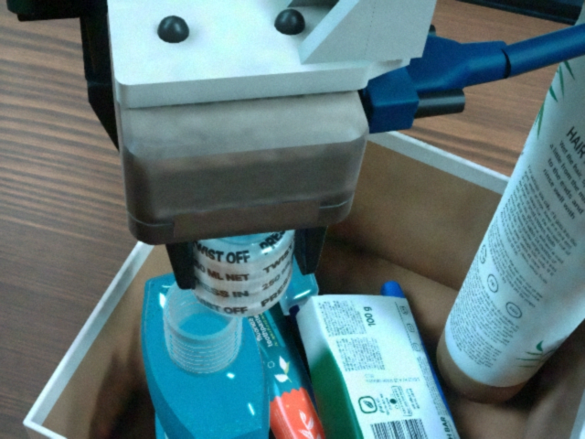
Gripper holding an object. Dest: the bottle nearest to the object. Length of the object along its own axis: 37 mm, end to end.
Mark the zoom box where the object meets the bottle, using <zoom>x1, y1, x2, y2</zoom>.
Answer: <zoom>80, 120, 360, 400</zoom>
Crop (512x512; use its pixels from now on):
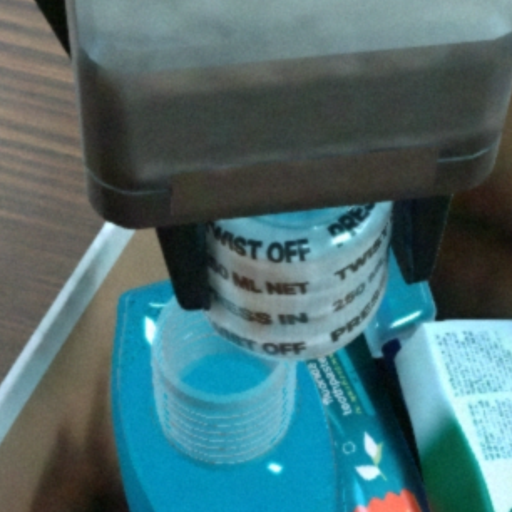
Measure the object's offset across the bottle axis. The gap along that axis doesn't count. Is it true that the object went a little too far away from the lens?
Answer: Yes
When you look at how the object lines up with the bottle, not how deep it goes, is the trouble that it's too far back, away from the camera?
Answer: Yes
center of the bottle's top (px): [223, 338]
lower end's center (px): [289, 283]
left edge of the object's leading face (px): [195, 282]
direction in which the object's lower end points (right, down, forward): [-0.08, 0.53, 0.84]
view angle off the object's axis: 29°
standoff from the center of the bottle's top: 3 mm
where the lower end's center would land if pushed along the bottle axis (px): [288, 291]
